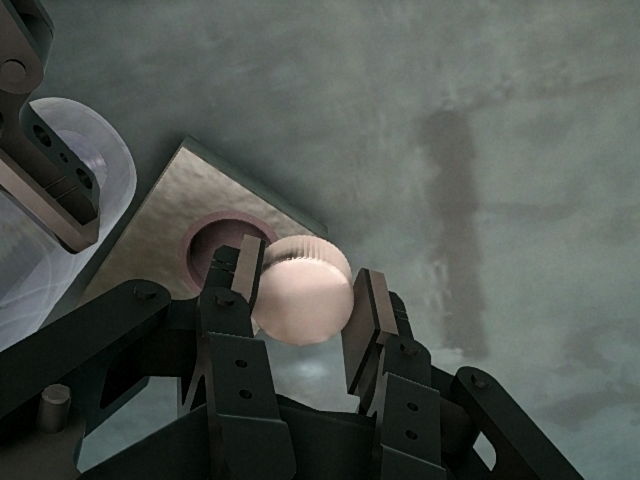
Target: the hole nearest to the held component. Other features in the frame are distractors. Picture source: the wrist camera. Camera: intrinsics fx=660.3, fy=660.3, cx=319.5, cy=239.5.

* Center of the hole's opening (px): [231, 260]
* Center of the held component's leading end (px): [302, 277]
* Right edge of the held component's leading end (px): [350, 283]
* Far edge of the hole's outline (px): [227, 300]
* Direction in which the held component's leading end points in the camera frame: [-0.01, -0.46, 0.89]
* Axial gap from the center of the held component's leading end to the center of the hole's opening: 52.7 mm
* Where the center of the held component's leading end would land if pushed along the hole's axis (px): [302, 220]
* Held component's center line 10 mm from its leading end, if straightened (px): [302, 291]

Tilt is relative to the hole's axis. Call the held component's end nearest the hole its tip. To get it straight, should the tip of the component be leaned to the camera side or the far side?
Lean it 5° to the far side.

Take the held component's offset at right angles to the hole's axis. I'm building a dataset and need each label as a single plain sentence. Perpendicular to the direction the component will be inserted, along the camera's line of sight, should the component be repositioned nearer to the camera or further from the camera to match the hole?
It should be repositioned further from the camera.

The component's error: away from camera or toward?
Toward the camera.
